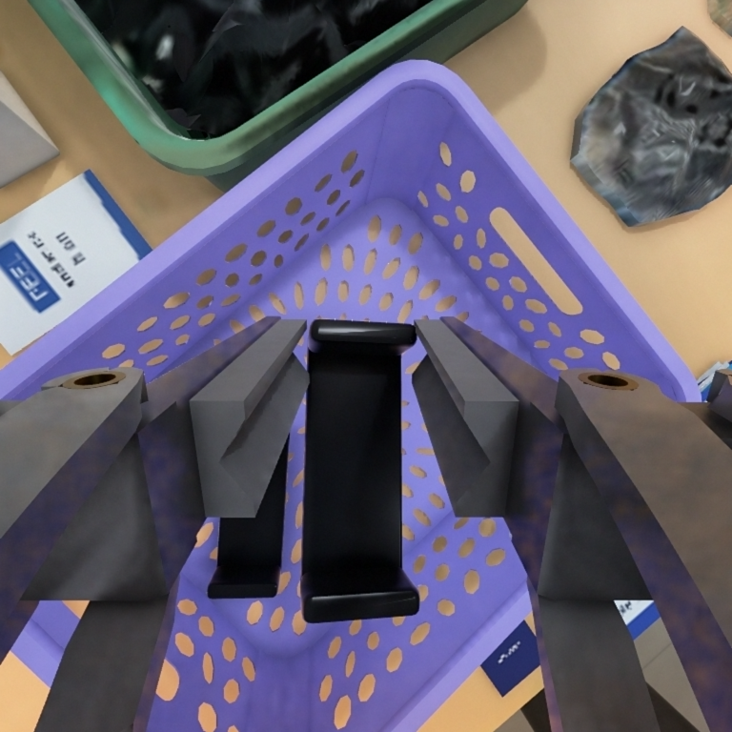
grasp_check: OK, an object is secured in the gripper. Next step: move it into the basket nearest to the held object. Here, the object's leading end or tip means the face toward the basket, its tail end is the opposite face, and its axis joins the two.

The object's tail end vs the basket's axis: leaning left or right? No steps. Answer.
right

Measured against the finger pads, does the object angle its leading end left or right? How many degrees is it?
10° left

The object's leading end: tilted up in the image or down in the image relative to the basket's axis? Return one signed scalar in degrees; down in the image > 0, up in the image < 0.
+8
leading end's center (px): (352, 455)
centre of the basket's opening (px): (349, 446)
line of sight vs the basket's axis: 12°
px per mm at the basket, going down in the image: 2.9

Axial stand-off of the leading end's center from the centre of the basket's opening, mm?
Unclear when looking along the axis: probably 5 to 20 mm. A look from the side would help.
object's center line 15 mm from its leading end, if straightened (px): (358, 467)
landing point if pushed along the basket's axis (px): (348, 447)
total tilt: 8°
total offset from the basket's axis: 0.5 mm
